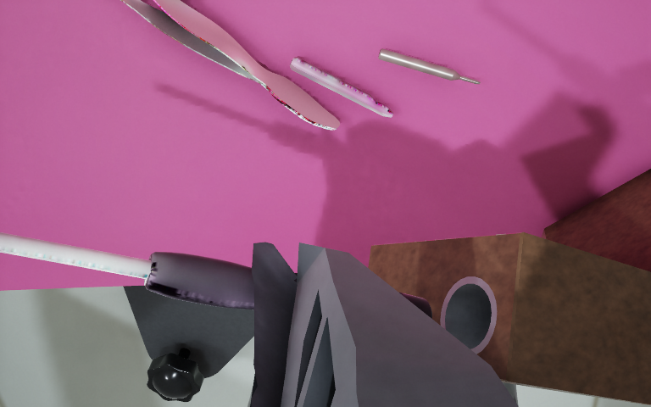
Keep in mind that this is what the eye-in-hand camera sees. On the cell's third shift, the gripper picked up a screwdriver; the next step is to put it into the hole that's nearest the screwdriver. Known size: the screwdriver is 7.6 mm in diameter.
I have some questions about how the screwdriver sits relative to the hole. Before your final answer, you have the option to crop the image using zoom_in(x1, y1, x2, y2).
zoom_in(380, 220, 560, 400)
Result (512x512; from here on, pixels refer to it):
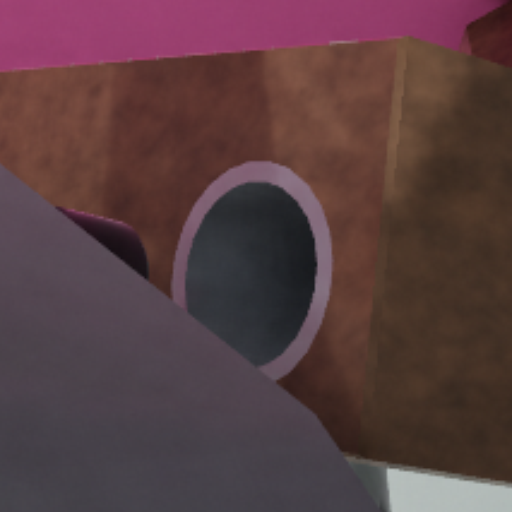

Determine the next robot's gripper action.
Swing the screwdriver's tail end 6° toward the viewer, pivoting on its leading end. Shift the screwdriver 2.1 mm toward the top of the picture. Then push it straight in.

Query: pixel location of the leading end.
(120, 282)

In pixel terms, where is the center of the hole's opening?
(248, 274)

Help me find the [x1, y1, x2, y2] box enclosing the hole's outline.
[184, 181, 317, 369]

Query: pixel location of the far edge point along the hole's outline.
(186, 261)

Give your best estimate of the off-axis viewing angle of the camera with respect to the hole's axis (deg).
47

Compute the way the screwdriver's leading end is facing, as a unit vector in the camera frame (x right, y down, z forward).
[0.89, 0.22, 0.41]

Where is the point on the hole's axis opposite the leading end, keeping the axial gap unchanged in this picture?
(124, 247)

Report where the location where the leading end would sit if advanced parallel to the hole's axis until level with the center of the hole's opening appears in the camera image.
(245, 307)
